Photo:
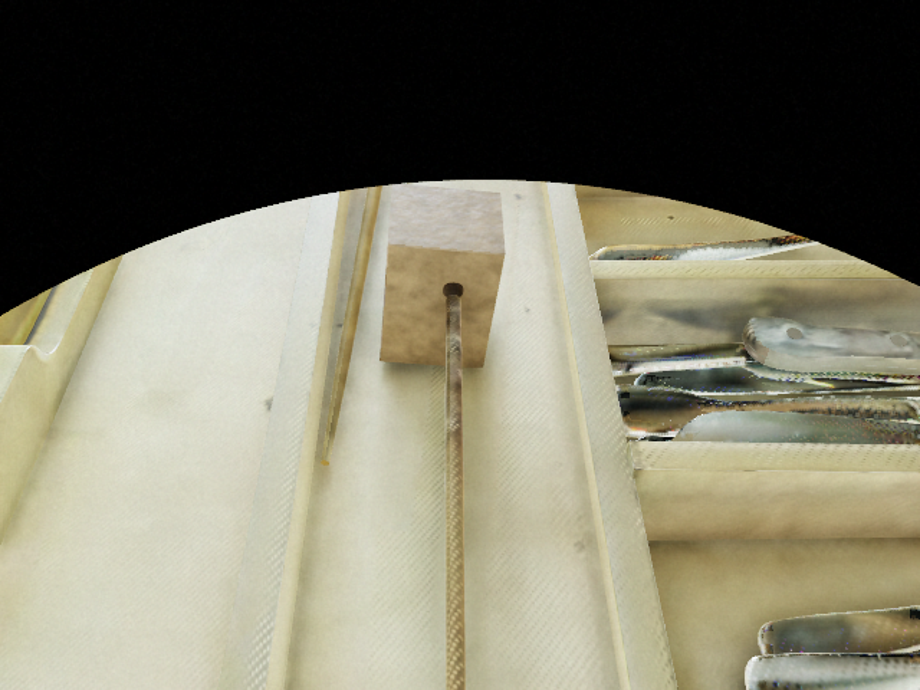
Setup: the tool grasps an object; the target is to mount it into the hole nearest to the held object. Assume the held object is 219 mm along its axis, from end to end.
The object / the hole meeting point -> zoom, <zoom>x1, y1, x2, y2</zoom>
<zoom>350, 250, 500, 400</zoom>
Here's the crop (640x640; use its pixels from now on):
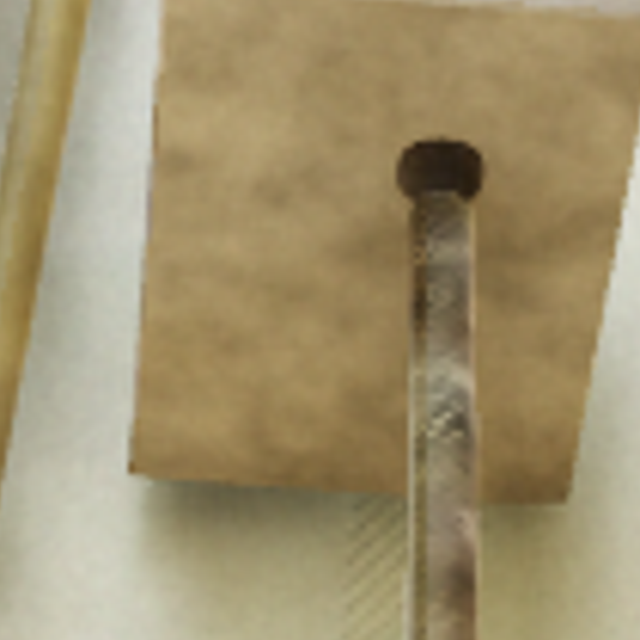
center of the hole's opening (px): (440, 172)
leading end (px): (441, 211)
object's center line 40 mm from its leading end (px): (443, 570)
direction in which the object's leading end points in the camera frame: [-0.01, -0.69, 0.72]
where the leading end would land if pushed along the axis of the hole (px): (440, 199)
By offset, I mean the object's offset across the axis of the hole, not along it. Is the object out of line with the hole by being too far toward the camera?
No
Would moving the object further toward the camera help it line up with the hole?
Yes
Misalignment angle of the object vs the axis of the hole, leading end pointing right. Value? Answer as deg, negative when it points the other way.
0
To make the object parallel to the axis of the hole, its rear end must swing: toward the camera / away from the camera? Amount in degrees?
away, 1°
